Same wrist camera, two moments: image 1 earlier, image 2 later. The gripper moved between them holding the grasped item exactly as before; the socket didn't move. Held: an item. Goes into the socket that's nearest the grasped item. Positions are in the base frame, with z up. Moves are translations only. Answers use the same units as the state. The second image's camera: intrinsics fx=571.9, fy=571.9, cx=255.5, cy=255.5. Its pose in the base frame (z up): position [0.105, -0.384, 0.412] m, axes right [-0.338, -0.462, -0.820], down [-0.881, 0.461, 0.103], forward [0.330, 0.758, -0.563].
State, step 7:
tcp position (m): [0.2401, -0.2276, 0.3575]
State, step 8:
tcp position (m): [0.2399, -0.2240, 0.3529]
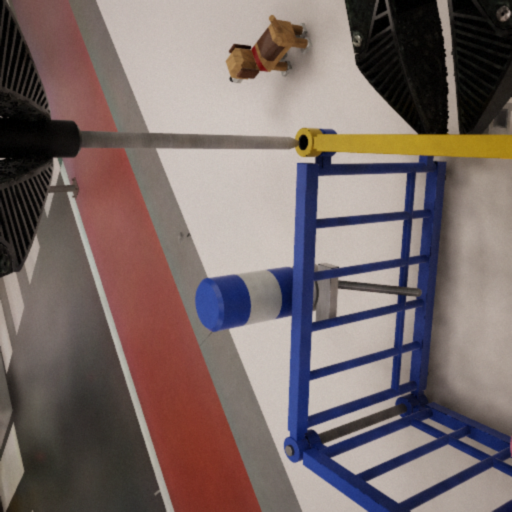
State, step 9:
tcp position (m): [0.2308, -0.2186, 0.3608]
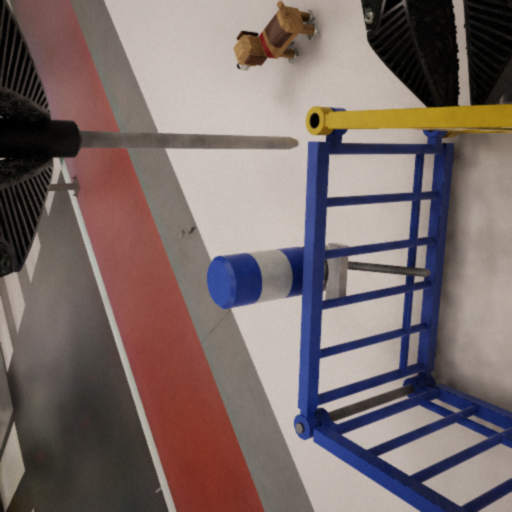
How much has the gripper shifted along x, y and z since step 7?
[-0.0093, 0.0090, 0.0033]
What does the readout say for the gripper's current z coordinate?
0.3608 m
